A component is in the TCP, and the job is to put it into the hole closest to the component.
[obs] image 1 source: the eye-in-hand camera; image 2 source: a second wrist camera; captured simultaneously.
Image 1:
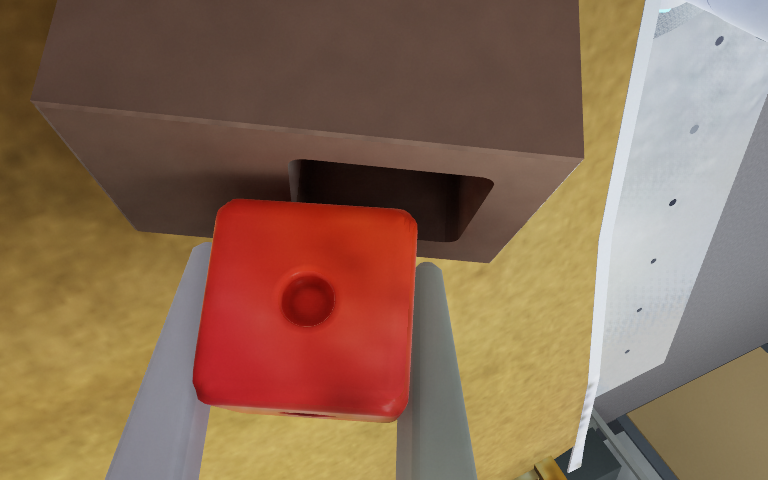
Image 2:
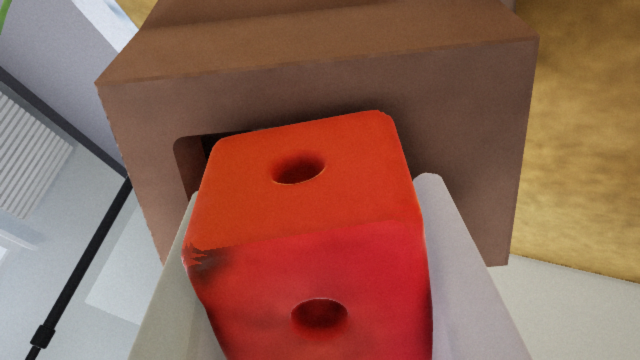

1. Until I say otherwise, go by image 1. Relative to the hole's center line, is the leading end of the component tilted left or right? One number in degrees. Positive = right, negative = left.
0
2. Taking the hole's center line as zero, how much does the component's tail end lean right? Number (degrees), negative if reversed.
0
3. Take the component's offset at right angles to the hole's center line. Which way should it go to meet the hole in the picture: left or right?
Right
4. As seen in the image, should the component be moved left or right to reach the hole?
Right
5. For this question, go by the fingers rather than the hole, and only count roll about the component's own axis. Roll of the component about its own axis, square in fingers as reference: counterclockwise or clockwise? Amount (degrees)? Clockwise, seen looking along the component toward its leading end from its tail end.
7° counterclockwise
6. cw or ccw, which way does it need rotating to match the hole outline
cw
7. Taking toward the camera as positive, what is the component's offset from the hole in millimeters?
-3.9 mm
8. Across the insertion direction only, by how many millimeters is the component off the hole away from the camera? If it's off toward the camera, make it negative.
+3.9 mm
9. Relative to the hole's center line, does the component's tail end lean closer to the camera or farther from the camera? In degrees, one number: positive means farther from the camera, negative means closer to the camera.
+1
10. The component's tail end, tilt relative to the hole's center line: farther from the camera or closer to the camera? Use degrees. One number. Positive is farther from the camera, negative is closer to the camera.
+1
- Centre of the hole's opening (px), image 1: (383, 206)
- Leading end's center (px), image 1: (325, 230)
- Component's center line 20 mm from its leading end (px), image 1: (315, 335)
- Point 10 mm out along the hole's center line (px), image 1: (380, 257)
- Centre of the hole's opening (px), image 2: (269, 199)
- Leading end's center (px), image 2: (316, 191)
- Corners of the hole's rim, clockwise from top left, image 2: (169, 137), (343, 120), (355, 252), (208, 266)
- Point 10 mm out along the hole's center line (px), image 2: (266, 229)
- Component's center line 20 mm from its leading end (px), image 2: (317, 258)
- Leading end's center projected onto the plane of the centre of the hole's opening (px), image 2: (315, 179)
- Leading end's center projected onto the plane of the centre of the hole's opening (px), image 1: (327, 209)
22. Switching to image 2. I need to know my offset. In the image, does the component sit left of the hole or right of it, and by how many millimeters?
Right of it, 9.6 mm
